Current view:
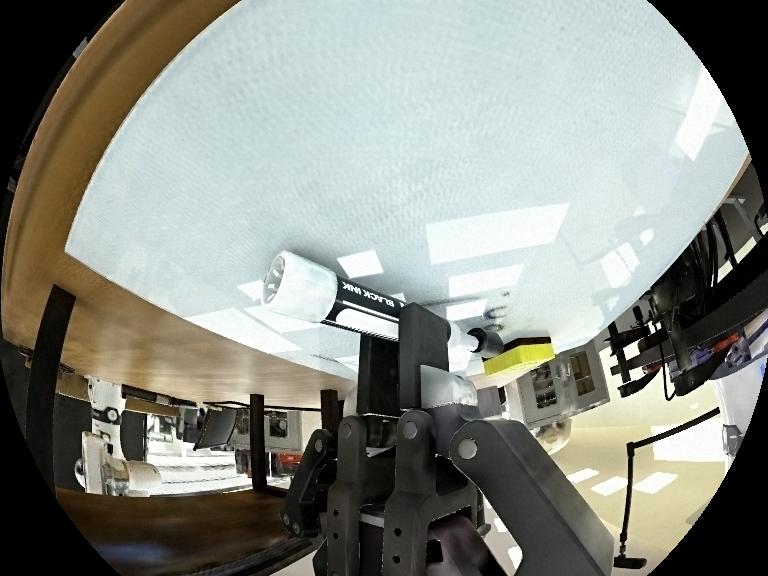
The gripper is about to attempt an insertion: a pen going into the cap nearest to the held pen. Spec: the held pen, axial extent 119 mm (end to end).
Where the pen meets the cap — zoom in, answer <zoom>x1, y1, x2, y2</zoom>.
<zoom>420, 290, 520, 390</zoom>
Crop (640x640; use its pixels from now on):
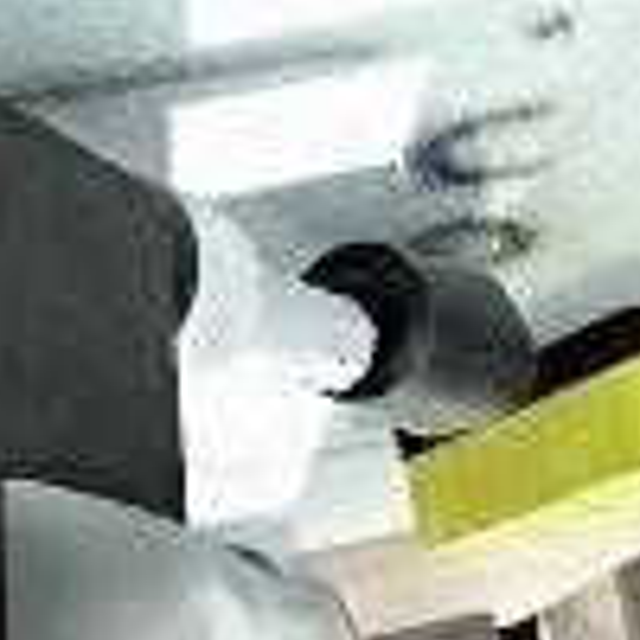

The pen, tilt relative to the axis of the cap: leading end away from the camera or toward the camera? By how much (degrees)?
1° toward

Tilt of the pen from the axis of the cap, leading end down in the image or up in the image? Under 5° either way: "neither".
neither

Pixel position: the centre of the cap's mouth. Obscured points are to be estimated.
(356,321)

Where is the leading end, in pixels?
(332,344)

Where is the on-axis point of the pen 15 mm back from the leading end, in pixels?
(254,321)

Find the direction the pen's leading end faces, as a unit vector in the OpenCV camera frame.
[0.70, 0.30, 0.65]

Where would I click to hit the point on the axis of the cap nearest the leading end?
(343,316)

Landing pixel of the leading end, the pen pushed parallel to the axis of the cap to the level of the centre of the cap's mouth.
(345,348)

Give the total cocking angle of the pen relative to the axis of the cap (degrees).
1
